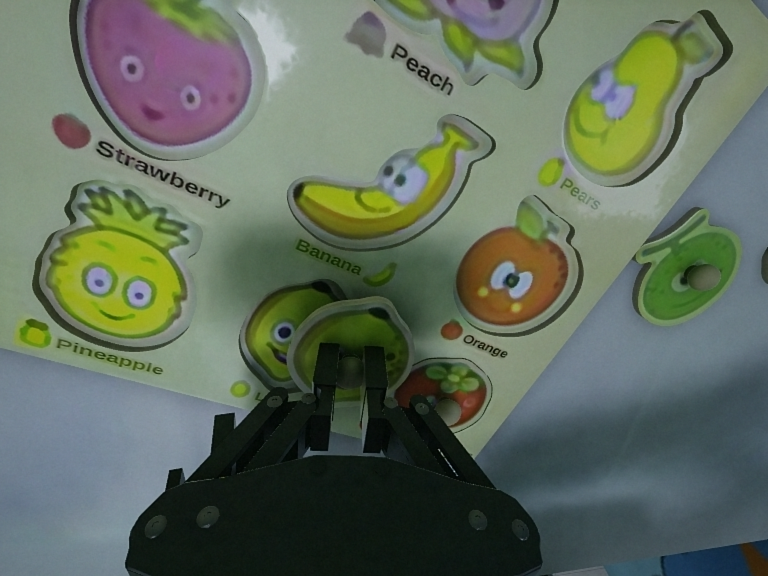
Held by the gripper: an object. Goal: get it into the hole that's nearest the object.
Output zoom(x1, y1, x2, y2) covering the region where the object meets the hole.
zoom(170, 170, 530, 530)
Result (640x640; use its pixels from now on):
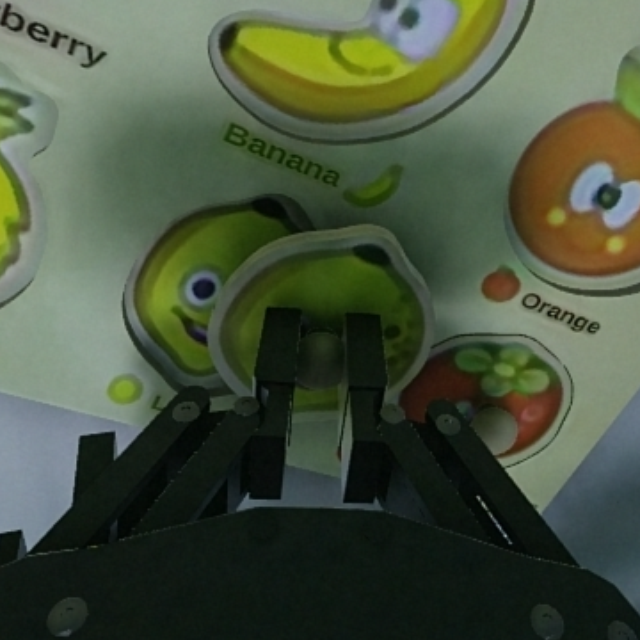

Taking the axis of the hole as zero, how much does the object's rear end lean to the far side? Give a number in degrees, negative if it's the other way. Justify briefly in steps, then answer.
If it were straight, the object would be seen about 36° from end-on
It's seen about 41° from end-on
Its rear end leans 41 - 36 = 5° to the far side, so its leading end points to the near side
Answer: 5

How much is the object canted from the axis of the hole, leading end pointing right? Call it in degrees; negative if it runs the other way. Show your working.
Leading end at [322, 327]
10 mm back along its center line: [321, 358]
If it were straight, that would be at [327, 354]
The difference has a component of 5.4 px left
At about 4.77 px/mm, that's 5.4 / 4.77 = 1.1 mm
Its rear end leans asin(1.1 / 10) = 6° that way, so its leading end points right
Answer: 6
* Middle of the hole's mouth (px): [237, 304]
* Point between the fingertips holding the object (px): [321, 341]
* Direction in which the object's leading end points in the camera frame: [-0.05, -0.51, 0.86]
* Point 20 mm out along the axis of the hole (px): [234, 357]
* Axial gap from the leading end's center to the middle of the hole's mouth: 11.2 mm
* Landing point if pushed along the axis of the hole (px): [318, 299]
